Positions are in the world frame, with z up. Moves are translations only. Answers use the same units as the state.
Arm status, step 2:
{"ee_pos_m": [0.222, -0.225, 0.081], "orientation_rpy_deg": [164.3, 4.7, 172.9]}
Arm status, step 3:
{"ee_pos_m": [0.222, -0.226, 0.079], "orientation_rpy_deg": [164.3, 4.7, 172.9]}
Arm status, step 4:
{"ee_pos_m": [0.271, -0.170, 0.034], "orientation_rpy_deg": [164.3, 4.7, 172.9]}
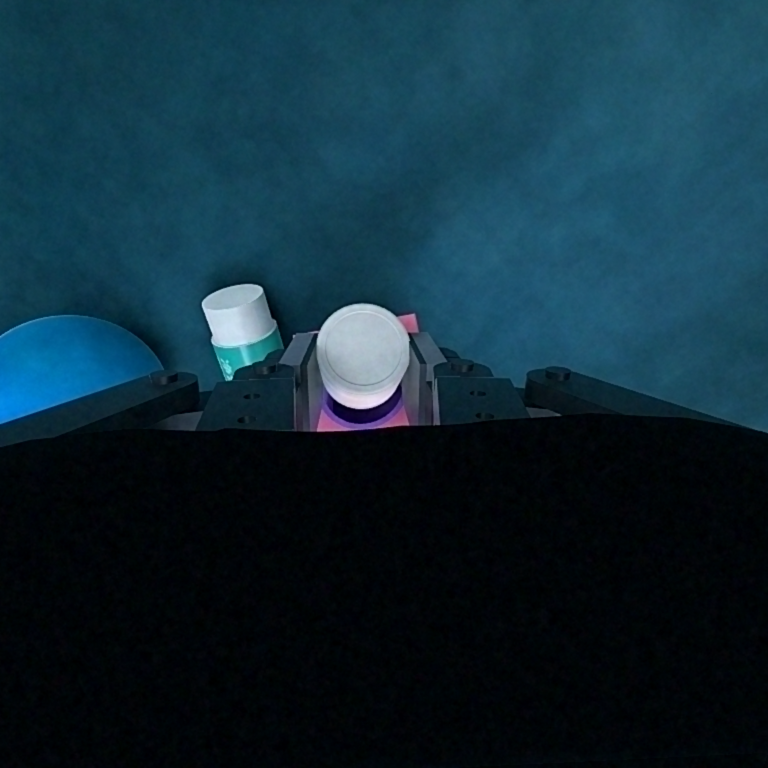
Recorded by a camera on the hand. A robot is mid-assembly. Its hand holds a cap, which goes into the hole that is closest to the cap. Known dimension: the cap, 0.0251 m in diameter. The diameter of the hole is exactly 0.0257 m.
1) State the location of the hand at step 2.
[0.222, -0.225, 0.081]
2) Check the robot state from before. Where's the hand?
[0.271, -0.170, 0.034]
